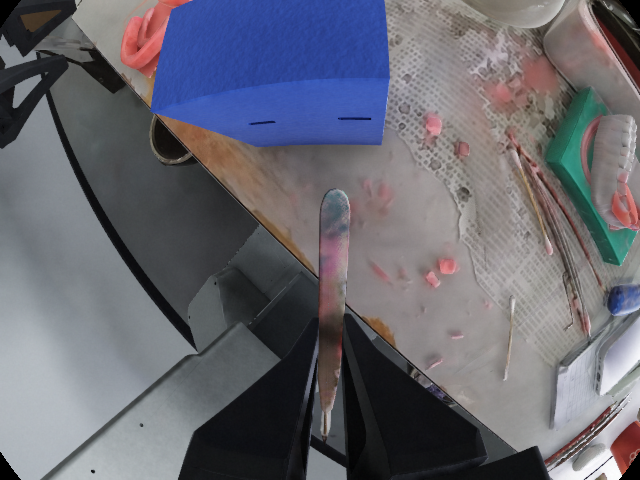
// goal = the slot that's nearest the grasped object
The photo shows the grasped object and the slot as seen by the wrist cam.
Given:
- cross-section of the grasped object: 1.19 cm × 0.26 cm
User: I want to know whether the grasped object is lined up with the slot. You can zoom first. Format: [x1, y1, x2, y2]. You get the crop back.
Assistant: [210, 100, 470, 360]
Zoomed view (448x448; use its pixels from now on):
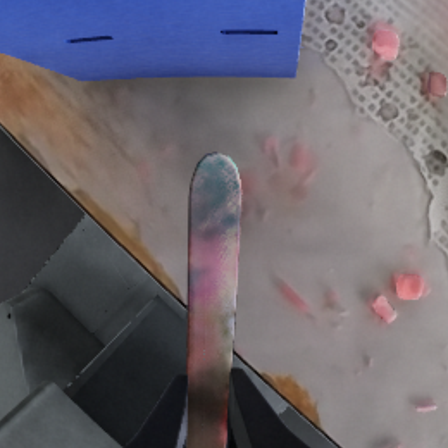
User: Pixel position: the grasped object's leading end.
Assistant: [216, 151]
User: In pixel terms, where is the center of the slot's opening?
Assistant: [249, 32]
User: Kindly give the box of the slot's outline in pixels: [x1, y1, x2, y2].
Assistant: [219, 30, 278, 34]
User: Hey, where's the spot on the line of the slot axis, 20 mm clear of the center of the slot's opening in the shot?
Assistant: [247, 118]
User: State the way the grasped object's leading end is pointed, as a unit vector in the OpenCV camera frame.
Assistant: [0.03, -0.99, -0.14]
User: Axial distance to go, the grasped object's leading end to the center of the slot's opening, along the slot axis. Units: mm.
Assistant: 27.5 mm
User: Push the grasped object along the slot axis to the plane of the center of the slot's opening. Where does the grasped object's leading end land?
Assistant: [219, 32]
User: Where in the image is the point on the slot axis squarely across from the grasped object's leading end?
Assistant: [247, 152]
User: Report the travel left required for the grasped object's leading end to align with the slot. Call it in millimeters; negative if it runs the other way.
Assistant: -6.7
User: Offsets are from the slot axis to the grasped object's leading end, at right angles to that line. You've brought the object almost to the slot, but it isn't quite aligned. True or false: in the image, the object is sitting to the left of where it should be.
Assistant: True
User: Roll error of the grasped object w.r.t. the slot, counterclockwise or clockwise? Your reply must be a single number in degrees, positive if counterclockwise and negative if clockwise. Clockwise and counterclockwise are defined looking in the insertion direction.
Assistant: -7.4
